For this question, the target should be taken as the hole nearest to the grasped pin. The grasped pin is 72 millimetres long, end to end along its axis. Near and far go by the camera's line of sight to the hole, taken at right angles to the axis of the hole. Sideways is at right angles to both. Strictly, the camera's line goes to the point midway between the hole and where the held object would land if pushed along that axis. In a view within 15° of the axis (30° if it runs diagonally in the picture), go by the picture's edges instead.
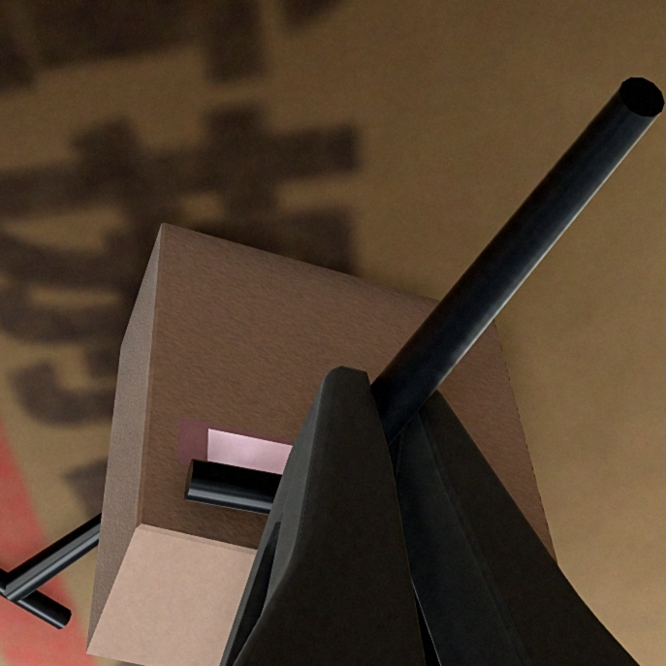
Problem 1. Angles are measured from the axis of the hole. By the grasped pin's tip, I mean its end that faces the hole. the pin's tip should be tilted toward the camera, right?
yes

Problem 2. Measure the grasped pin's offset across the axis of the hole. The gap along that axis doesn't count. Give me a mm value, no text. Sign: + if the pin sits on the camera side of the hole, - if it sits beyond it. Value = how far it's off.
12.1

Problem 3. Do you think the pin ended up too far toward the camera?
Yes

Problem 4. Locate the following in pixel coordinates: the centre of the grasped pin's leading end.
[304, 507]

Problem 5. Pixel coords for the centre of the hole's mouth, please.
[323, 474]

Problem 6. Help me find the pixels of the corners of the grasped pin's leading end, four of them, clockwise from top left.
[187, 469], [420, 511], [419, 546], [182, 504]

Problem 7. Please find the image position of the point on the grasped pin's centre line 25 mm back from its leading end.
[374, 422]

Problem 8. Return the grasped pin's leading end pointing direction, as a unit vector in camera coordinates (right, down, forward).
[-0.19, 0.33, 0.92]

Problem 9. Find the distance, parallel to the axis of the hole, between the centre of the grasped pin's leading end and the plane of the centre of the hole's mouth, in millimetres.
4.2 mm

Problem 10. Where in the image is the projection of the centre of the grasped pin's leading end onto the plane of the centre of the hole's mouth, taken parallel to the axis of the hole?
[291, 531]
